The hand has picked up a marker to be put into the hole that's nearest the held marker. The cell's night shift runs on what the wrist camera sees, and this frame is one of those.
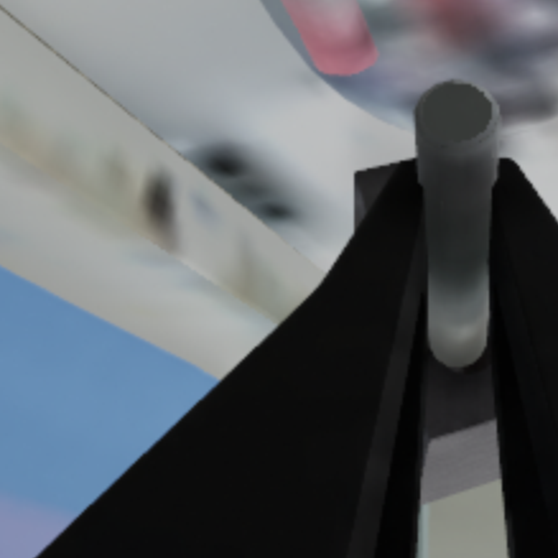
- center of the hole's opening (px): (467, 341)
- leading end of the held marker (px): (457, 340)
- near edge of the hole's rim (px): (459, 373)
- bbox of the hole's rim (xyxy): [435, 309, 498, 374]
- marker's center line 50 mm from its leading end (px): (457, 184)
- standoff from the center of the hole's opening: 0.6 mm
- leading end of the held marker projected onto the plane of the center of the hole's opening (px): (457, 341)
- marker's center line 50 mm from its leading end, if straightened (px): (495, 181)
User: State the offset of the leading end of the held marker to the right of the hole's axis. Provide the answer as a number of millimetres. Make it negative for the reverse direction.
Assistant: -1.5
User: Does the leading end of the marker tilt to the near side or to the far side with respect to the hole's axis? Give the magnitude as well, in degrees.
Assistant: far side, 1.6 degrees
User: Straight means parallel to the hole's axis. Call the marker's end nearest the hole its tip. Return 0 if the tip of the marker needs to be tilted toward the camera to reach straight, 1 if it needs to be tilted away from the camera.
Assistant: 0
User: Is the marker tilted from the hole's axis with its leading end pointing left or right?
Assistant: right
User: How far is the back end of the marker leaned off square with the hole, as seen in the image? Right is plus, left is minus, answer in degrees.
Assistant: -4.8°
